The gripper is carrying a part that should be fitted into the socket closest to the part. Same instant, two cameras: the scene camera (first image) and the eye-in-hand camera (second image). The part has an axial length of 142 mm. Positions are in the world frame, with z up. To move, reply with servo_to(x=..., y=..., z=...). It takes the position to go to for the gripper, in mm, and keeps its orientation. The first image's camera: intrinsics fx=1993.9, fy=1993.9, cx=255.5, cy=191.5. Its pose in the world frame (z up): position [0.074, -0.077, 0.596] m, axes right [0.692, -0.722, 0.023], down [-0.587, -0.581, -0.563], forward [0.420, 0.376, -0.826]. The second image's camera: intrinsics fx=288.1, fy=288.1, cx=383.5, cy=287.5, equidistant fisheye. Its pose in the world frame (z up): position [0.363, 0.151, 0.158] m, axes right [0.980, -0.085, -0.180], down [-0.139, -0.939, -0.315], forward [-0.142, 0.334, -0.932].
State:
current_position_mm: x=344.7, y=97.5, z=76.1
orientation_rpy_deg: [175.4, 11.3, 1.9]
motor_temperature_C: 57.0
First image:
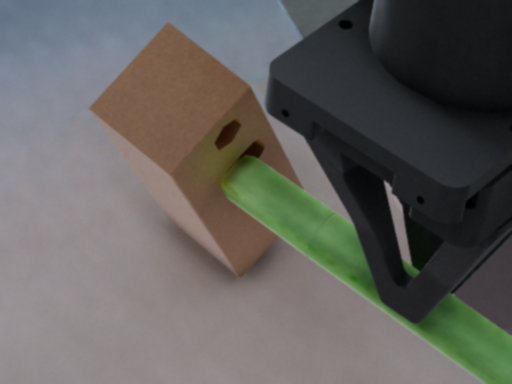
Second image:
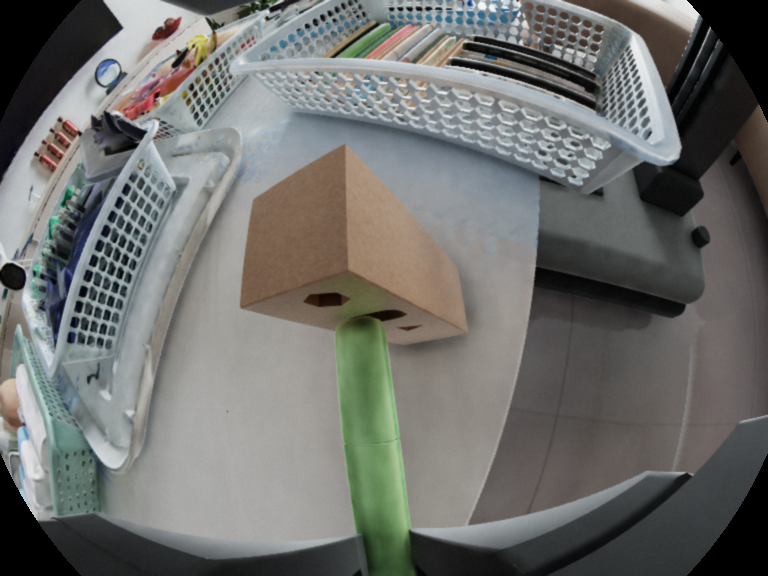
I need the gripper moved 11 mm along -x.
servo_to(x=333.7, y=97.5, z=76.1)
